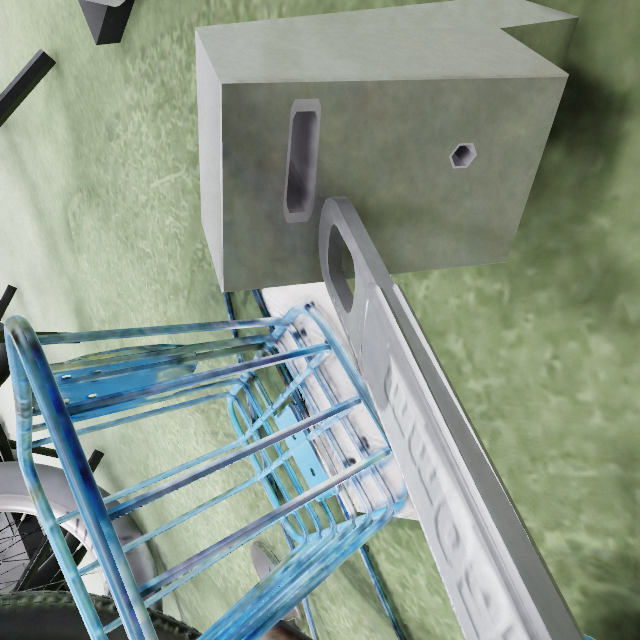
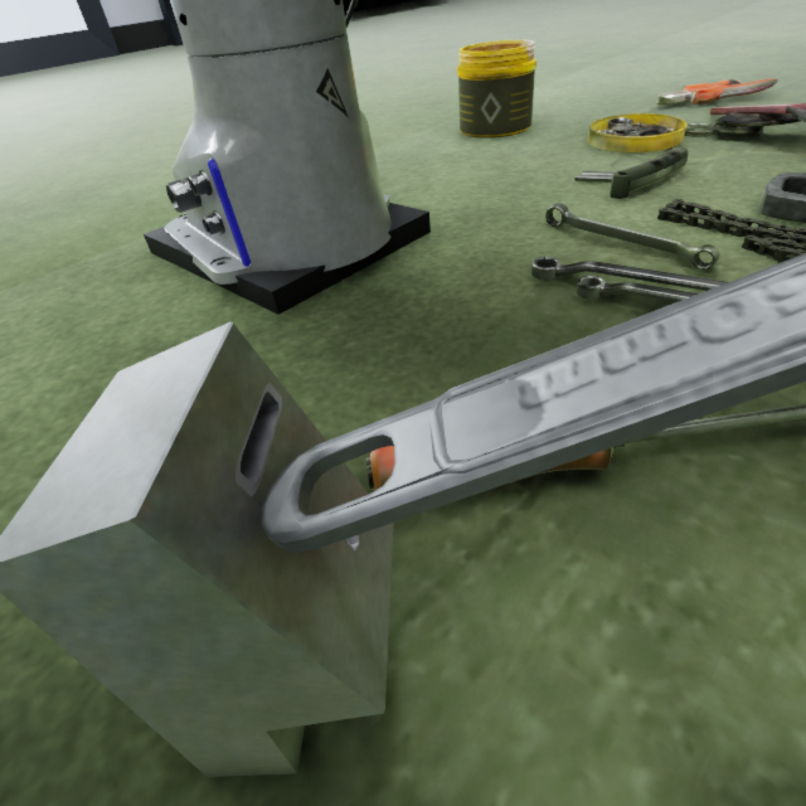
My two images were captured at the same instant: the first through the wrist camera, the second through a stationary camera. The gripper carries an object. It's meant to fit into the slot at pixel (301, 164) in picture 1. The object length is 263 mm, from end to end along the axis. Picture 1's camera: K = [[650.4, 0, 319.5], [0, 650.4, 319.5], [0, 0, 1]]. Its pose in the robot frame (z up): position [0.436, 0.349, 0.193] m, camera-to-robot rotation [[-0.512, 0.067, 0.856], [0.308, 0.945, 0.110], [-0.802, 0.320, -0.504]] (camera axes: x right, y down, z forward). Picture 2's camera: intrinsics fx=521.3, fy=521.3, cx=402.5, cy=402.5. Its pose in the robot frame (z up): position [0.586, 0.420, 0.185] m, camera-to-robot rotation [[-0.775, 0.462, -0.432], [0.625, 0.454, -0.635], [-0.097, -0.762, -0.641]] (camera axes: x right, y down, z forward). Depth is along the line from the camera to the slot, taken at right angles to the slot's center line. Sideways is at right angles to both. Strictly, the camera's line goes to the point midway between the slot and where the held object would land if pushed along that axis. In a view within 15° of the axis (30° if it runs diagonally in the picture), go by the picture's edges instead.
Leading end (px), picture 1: (326, 222)
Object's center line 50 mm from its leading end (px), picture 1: (389, 358)
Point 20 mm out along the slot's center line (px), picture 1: (326, 209)
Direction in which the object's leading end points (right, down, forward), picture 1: [-0.23, -0.63, 0.74]
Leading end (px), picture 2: (267, 511)
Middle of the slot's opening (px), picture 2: (261, 434)
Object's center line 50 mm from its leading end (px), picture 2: (495, 427)
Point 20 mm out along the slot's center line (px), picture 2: (340, 406)
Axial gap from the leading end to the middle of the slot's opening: 0.7 mm
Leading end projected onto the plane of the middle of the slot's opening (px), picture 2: (264, 511)
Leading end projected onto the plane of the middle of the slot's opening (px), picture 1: (325, 221)

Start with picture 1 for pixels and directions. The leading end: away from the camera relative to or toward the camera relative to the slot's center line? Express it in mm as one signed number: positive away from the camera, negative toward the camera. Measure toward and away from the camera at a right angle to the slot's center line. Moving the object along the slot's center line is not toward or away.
17.3

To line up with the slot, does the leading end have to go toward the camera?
Yes

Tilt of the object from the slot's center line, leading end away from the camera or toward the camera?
Away

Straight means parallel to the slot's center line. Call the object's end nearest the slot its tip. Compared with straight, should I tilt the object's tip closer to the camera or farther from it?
Closer to the camera.

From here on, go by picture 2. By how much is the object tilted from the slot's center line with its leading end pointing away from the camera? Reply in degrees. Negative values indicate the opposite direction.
1

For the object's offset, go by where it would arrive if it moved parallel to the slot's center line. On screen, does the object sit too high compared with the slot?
No

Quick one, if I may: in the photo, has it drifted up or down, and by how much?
Down, 15.8 mm
